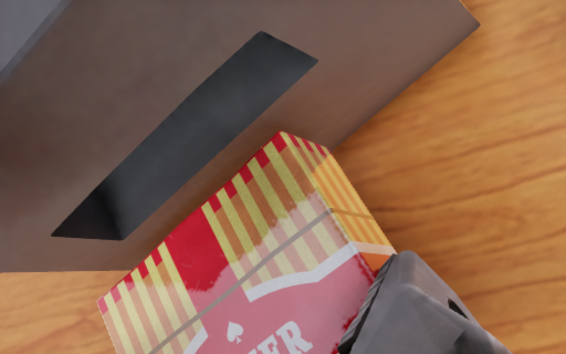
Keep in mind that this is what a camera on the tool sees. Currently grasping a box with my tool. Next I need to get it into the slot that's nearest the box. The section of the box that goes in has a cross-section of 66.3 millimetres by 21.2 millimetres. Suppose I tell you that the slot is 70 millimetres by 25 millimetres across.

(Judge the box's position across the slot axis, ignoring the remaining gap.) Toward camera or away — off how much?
17.7 mm away from the camera.
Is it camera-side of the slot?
No.
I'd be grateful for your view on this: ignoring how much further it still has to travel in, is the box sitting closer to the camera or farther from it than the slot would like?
farther
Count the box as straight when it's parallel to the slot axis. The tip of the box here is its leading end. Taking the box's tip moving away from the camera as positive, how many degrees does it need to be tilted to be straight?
-3°
